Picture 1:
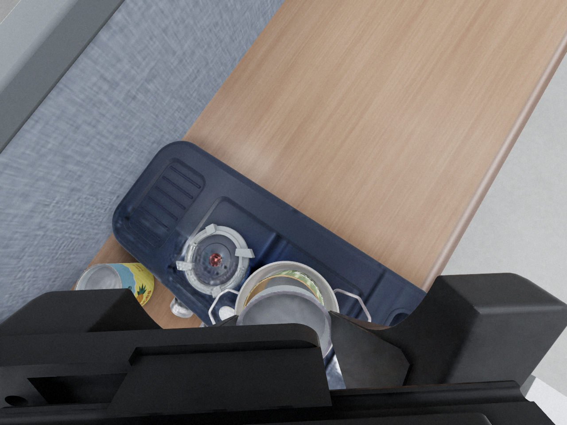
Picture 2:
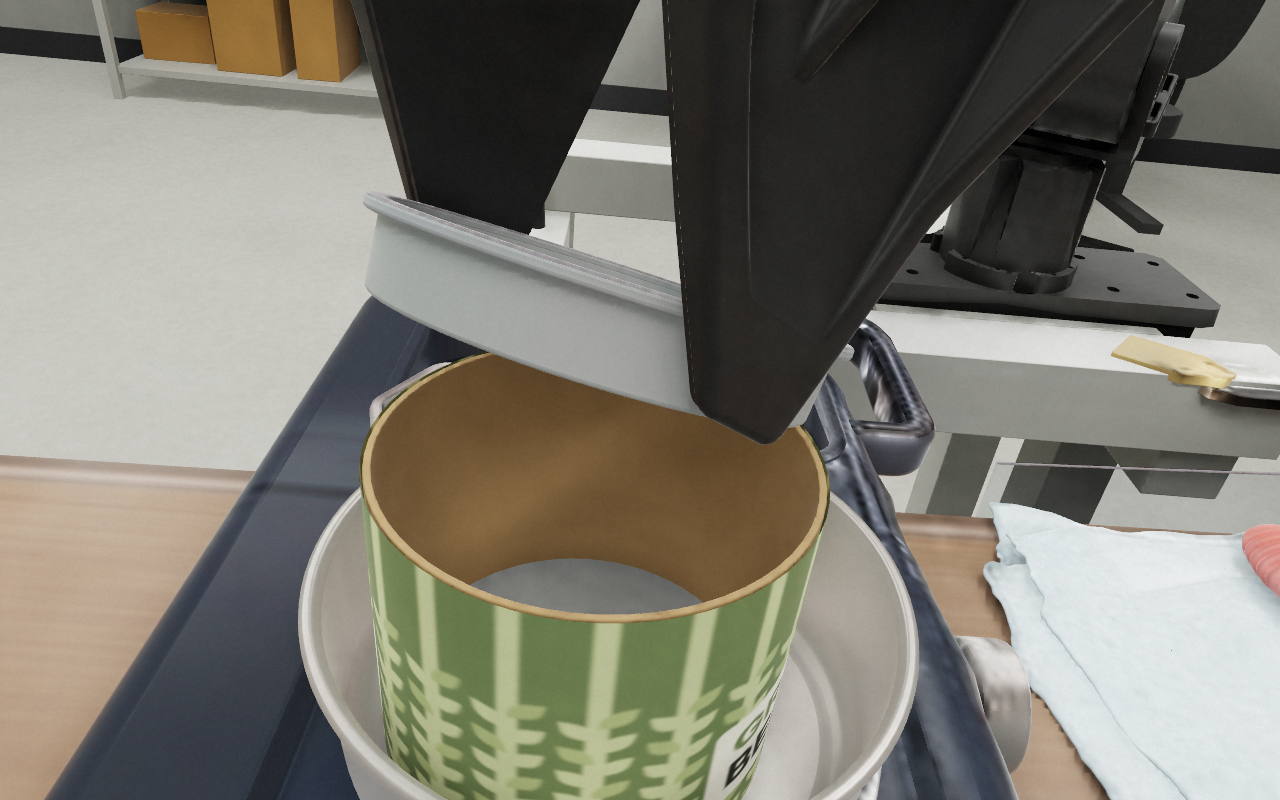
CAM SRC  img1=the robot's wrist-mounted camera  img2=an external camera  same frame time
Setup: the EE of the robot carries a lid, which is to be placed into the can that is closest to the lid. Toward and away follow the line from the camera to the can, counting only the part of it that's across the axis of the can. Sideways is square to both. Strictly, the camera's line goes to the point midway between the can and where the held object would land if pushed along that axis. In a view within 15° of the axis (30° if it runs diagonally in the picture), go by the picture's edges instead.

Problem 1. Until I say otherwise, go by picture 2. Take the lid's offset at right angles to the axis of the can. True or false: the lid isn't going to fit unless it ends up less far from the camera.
True
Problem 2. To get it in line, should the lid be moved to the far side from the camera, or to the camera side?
To the camera side, 3.0 mm.
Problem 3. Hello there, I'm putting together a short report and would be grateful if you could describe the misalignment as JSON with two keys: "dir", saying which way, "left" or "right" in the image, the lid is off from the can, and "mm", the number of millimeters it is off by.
{"dir": "left", "mm": 2.2}
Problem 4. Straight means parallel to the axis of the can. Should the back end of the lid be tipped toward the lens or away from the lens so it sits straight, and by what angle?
Toward the lens, 22°
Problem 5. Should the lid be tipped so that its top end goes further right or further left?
left
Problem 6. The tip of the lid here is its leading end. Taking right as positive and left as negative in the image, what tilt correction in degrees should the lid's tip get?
13°
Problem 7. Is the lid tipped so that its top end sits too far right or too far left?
right
